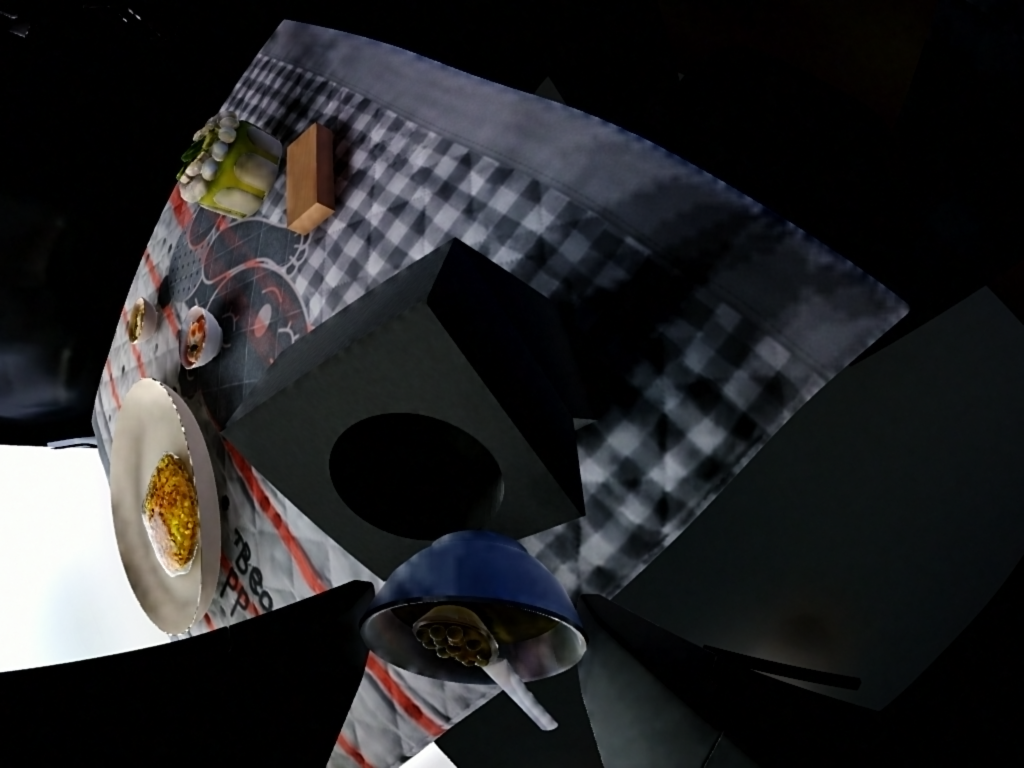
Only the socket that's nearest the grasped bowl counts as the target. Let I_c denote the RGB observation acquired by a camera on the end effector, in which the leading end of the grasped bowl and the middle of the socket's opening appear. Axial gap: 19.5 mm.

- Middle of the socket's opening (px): (414, 484)
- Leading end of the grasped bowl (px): (478, 559)
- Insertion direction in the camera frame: [0.02, -0.55, 0.84]
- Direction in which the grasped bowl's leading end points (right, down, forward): [0.02, -0.59, 0.80]
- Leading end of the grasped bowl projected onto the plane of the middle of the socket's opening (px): (484, 491)
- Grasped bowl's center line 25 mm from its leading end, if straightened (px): (470, 672)
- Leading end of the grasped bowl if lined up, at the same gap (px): (399, 551)

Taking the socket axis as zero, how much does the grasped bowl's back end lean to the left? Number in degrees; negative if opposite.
-0.8

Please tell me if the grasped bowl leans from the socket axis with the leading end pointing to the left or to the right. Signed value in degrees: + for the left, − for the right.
0.8

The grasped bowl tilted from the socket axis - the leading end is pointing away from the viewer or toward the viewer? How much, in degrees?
Toward, 3.3°

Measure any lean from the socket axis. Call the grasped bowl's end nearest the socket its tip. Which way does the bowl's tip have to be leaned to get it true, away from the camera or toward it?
Away

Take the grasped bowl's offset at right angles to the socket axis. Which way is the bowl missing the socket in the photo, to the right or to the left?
It's missing it to the right.

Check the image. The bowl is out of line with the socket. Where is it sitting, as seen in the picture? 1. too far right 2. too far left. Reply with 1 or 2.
1
